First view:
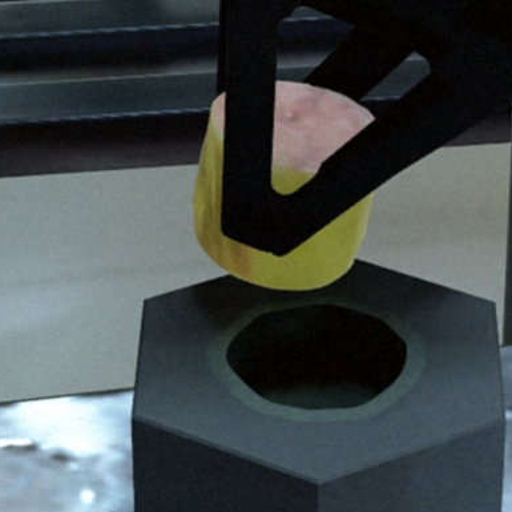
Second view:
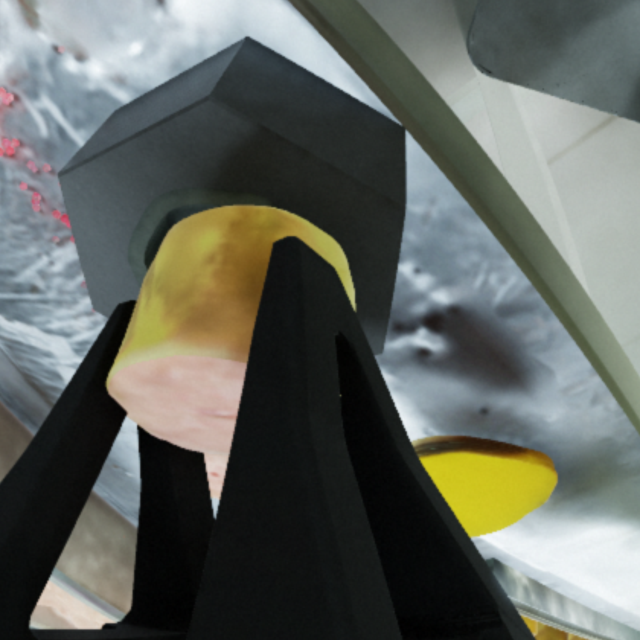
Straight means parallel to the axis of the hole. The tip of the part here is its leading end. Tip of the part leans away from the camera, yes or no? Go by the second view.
No

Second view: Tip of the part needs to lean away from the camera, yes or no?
Yes

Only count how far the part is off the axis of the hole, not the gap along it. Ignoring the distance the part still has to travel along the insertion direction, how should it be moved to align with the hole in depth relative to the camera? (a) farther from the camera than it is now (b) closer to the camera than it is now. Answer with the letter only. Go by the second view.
a

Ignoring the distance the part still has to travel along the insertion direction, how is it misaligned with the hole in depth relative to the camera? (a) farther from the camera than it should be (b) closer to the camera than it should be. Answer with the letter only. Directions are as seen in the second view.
b

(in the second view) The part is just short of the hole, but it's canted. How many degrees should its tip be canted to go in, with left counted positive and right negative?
-8°

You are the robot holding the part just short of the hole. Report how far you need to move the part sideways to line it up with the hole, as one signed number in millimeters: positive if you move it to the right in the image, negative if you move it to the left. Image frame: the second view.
-5 mm

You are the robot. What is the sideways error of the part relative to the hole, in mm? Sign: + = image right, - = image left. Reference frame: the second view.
+5 mm
